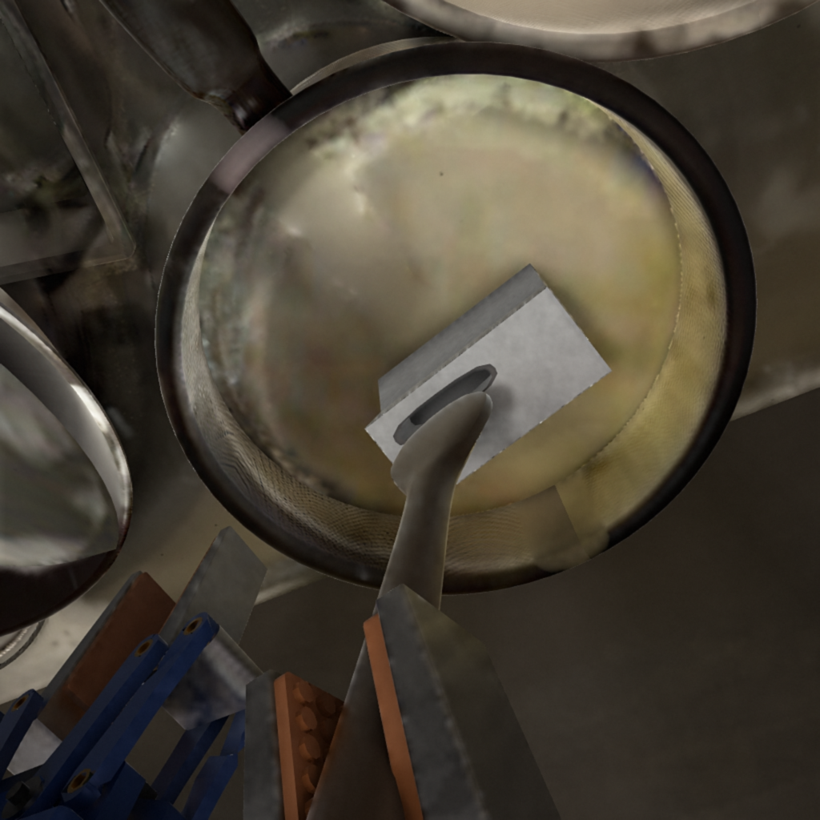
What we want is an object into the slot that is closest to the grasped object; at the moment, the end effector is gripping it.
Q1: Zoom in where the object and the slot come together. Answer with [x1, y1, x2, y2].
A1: [310, 330, 580, 600]
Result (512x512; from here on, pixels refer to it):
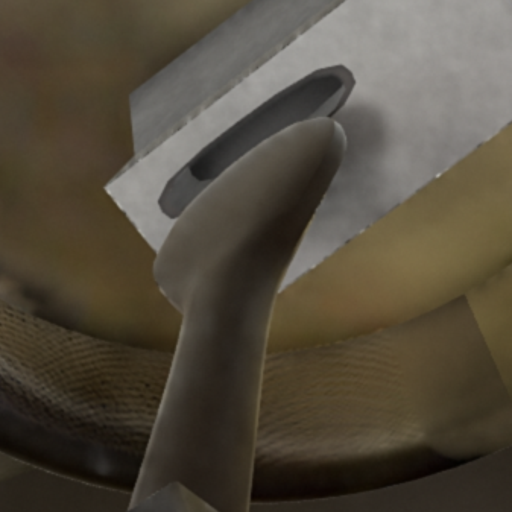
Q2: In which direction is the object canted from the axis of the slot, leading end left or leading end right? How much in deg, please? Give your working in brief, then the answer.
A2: Leading end at (257, 159)
50 mm back along its center line: (238, 240)
If it were straight, that would be at (225, 221)
The difference has a component of 12.8 px right
At about 6.66 px/mm, that's 12.8 / 6.66 = 1.9 mm
Its rear end leans asin(1.9 / 50) = 2° that way, so its leading end points left
Answer: Left, 2°
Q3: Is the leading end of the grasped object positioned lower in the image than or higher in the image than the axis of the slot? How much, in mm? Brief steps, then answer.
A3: Leading end at (257, 159), slot at (254, 143)
Gap along the axis ≈ 4.4 mm
Pushed straight in, it lands at (260, 154)
Its miss has a component of 11.5 px down in the image
Scale that way ≈ 5.29 px/mm
Offset = 11.5 / 5.29 = 2.2 mm
Answer: Lower, 2.2 mm
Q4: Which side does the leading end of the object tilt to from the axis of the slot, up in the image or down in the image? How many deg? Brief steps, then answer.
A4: Leading end at (257, 159)
50 mm back along its center line: (238, 240)
If it were straight, that would be at (225, 221)
The difference has a component of 18.8 px down in the image
At about 6.51 px/mm, that's 18.8 / 6.51 = 2.9 mm
Its rear end leans asin(2.9 / 50) = 3° that way, so its leading end points up in the image
Answer: Up, 3°
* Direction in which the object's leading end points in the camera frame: [0.10, -0.24, 0.97]
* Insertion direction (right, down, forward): [0.14, -0.18, 0.97]
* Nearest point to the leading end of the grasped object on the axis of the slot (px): (252, 147)
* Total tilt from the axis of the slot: 4°
